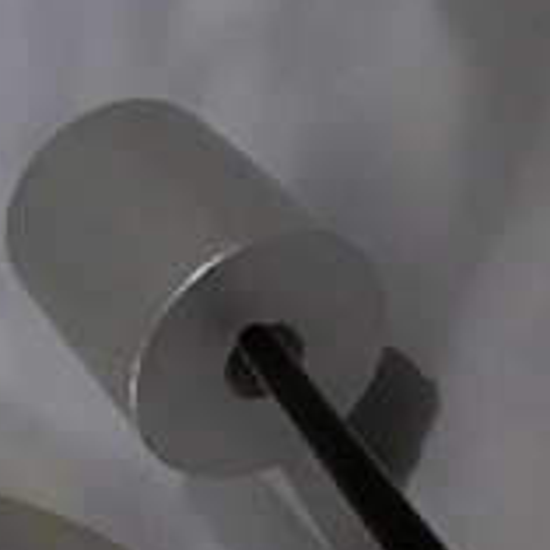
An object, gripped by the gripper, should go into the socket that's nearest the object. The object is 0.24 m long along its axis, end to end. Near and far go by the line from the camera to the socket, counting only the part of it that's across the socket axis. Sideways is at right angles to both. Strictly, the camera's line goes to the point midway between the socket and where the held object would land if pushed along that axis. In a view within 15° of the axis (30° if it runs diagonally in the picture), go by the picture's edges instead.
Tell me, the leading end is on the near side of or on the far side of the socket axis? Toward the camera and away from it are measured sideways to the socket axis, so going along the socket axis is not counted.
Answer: near side
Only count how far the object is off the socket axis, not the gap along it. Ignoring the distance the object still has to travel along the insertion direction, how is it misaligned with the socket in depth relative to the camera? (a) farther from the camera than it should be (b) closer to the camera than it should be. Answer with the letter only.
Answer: b
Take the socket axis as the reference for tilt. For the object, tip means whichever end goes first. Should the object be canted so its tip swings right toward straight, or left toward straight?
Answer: Left
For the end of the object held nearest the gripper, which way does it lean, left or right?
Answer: left
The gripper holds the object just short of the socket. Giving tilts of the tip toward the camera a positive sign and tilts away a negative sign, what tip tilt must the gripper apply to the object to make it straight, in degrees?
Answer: +7°
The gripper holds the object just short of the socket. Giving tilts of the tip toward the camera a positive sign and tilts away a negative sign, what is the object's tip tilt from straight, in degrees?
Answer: -7°
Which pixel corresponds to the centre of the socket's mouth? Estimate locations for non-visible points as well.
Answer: (264,361)
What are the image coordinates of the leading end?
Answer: (252,336)
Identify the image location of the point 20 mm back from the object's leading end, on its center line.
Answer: (322,429)
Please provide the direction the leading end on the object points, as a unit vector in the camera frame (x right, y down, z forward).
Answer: [-0.19, -0.43, 0.88]
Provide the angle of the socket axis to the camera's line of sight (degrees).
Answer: 46
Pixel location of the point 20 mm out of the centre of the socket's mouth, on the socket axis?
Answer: (356,455)
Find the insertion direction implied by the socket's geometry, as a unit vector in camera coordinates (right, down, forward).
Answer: [-0.33, -0.45, 0.83]
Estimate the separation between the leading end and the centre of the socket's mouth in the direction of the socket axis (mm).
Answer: 2.7
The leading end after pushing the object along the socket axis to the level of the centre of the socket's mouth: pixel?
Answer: (241,325)
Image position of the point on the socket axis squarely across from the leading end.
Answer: (276,373)
